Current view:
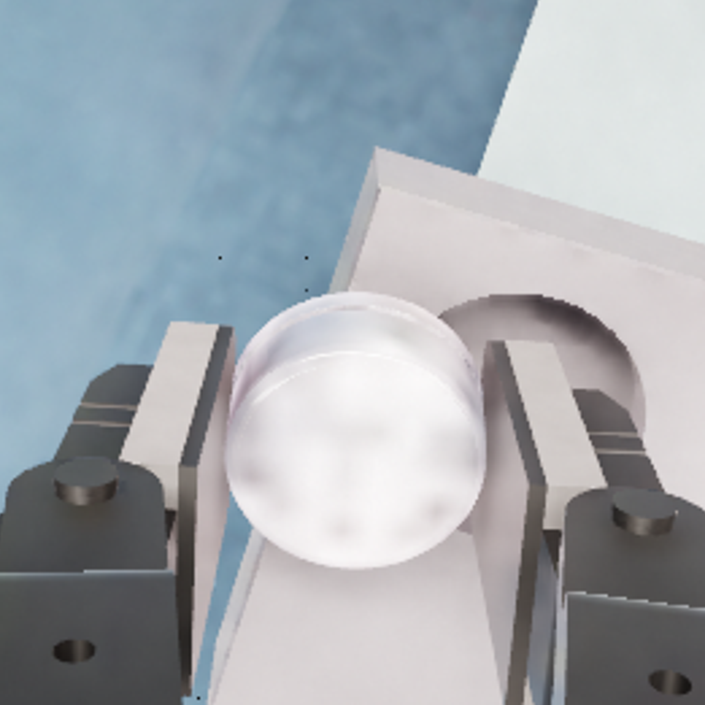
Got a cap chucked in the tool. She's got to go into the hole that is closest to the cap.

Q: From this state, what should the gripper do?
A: Swing the cap's back end 5 deg toward the camera, pivoting on its leading end. Shift the cap 16.8 mm right and 6.1 mm away from the camera. Then slide it straight in.
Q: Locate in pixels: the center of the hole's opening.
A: (511, 419)
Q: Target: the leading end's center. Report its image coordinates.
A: (356, 405)
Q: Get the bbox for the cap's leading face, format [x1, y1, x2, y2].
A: [229, 291, 483, 512]
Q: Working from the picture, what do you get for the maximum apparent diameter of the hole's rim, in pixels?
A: 270 px
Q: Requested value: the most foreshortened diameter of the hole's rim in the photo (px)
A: 243 px
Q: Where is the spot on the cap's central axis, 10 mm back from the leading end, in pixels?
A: (355, 454)
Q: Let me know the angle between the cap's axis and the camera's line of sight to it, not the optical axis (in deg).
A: 30 deg
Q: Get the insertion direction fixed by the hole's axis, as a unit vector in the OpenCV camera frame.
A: [0.00, -0.32, 0.95]
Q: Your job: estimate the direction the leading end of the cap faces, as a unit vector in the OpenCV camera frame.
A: [0.02, -0.42, 0.91]
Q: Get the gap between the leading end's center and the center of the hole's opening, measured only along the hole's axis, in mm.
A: 4.2 mm
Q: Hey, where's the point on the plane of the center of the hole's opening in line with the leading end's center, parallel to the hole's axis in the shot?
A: (356, 390)
